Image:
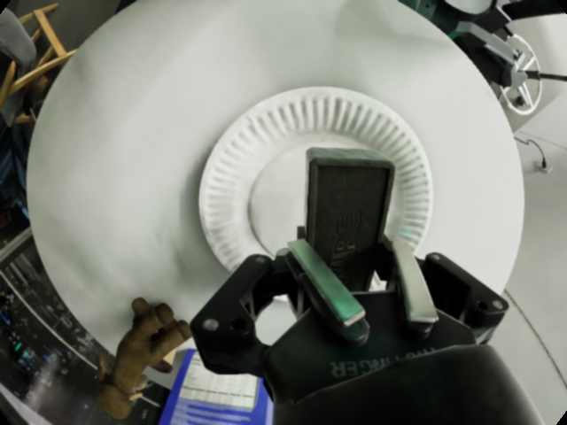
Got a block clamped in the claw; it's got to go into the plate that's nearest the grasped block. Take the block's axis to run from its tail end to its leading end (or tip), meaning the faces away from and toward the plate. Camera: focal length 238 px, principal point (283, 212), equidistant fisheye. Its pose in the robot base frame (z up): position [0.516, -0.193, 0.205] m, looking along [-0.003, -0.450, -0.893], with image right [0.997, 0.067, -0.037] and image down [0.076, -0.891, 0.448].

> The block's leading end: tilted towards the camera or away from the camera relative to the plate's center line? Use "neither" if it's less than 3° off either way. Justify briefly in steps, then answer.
Leading end at (336, 231)
30 mm back along its center line: (343, 256)
If it were straight, that would be at (343, 256)
The difference has a component of 0.0 px away from the camera
At about 1.21 px/mm, that's 0.0 / 1.21 = 0.0 mm
Its tail end leans asin(0.0 / 30) = 0° that way
So: neither
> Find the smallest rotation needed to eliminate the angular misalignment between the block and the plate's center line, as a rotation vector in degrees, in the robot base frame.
[0, 0, 0]
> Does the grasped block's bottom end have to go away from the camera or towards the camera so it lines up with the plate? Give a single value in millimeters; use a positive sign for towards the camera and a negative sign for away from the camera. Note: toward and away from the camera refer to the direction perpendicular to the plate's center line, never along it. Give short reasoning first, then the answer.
Leading end at (336, 231), plate at (326, 218)
Gap along the axis ≈ 41.1 mm
Pushed straight in, it lands at (328, 208)
Its miss has a component of 9.6 px towards the camera
Scale that way ≈ 0.97 px/mm
Offset = 9.6 / 0.97 = 9.9 mm
So: -9.9
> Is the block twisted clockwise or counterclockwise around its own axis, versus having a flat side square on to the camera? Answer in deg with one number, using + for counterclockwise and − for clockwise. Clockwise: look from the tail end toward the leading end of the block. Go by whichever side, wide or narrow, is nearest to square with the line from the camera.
-20
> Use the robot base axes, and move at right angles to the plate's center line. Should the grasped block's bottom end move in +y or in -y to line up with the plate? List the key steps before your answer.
Move right ≈ -4.5 mm, along [0.92, 0.39, 0.00]
Move away from the camera ≈ 9.9 mm, along [0.39, -0.92, 0.00]
y: -4.5 × 0.39 + 9.9 × -0.92 = -10.9 mm
So: -y
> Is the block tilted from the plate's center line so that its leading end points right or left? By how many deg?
0°
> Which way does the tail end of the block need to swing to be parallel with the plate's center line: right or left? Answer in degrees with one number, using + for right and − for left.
0
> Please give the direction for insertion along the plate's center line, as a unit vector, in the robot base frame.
[0.00, 0.00, -1.00]
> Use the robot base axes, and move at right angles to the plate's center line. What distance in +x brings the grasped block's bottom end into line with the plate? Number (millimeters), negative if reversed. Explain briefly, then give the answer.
Move right ≈ -4.5 mm, along [0.92, 0.39, 0.00]
Move away from the camera ≈ 9.9 mm, along [0.39, -0.92, 0.00]
x: -4.5 × 0.92 + 9.9 × 0.39 = -0.3 mm
So: -0.3
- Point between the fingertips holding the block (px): (337, 237)
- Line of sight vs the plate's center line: 29°
